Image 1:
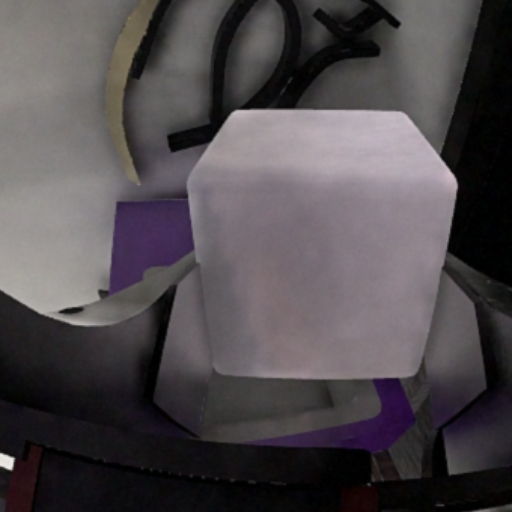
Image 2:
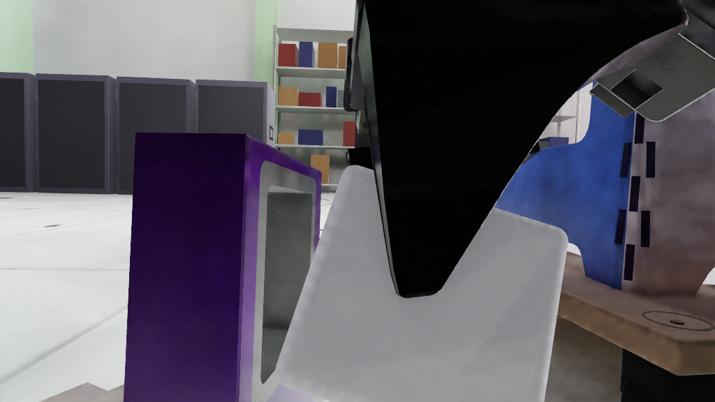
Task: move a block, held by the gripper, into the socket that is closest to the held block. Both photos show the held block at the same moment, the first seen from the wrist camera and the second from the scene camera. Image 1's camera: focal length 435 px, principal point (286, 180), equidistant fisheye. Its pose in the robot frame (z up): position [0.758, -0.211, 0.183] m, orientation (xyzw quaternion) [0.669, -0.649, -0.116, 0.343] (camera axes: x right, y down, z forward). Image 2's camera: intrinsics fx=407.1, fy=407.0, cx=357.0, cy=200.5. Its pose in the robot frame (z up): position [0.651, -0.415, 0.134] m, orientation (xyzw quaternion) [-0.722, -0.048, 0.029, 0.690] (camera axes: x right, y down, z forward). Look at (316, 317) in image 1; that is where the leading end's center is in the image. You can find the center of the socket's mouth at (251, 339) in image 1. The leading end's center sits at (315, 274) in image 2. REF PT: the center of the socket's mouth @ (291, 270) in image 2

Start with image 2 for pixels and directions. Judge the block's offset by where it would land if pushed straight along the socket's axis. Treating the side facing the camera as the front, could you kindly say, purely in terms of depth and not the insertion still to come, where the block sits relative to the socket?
In front of it
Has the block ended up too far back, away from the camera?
No
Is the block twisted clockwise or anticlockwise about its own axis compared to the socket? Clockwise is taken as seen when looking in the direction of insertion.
Clockwise
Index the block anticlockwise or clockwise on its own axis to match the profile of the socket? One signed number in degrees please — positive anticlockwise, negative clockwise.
17
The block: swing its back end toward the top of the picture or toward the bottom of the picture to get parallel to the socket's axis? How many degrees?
15 degrees up
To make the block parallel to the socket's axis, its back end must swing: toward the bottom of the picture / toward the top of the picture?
Up
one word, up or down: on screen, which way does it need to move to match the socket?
up
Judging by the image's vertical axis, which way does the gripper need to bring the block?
Up
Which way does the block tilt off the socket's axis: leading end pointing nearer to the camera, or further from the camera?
Nearer
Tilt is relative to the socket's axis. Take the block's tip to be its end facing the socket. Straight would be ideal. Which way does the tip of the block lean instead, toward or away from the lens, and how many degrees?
Toward the lens, 7°
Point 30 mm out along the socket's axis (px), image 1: (258, 296)
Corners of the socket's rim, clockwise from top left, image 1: (160, 279), (313, 268), (360, 401), (170, 428)
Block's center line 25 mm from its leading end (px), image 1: (318, 265)
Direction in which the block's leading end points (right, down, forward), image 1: [0.01, 0.92, 0.39]
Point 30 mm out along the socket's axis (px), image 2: (361, 274)
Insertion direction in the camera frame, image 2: [-0.99, -0.03, 0.11]
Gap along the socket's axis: 0.015 m
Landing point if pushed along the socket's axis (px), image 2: (275, 272)
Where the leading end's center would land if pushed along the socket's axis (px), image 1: (309, 338)
